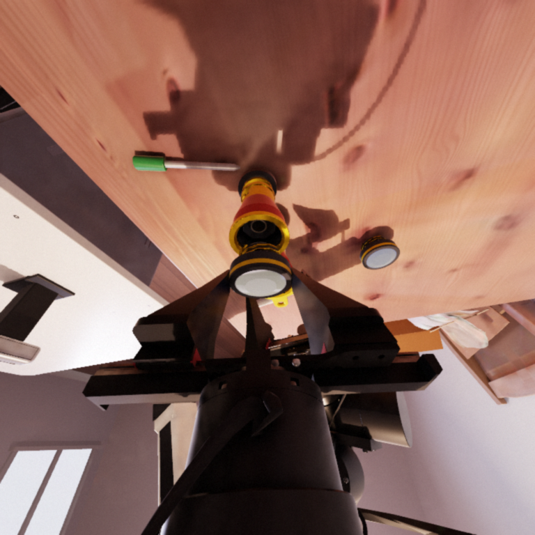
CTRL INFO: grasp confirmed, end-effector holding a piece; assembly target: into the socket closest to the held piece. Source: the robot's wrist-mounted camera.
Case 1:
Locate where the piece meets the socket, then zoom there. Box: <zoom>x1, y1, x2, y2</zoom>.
<zoom>200, 190, 310, 300</zoom>
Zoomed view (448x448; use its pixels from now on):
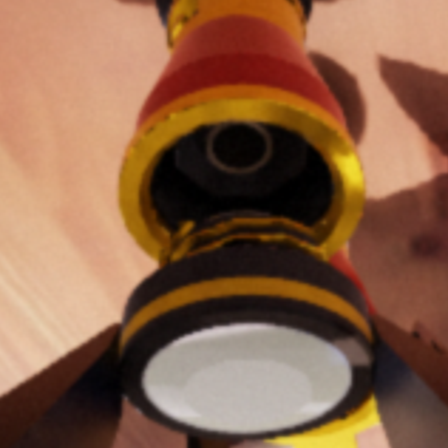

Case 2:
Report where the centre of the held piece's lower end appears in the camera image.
[244, 251]

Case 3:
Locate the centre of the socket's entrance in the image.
[242, 203]

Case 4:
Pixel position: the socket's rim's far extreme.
[244, 273]

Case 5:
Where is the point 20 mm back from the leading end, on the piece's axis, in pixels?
[246, 323]

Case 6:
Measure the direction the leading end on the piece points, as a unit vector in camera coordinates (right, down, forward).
[-0.04, -0.81, 0.58]

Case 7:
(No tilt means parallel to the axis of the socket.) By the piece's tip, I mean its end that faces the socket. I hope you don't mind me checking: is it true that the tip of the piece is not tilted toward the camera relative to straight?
No

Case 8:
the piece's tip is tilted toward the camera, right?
yes

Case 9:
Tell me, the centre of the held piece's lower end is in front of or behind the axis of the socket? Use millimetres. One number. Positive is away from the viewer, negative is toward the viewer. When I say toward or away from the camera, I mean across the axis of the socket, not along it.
11

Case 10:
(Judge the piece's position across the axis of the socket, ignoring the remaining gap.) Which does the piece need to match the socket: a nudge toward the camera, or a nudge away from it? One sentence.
It needs a nudge toward the camera.

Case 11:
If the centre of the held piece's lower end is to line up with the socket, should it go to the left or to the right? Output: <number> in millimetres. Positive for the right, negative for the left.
0
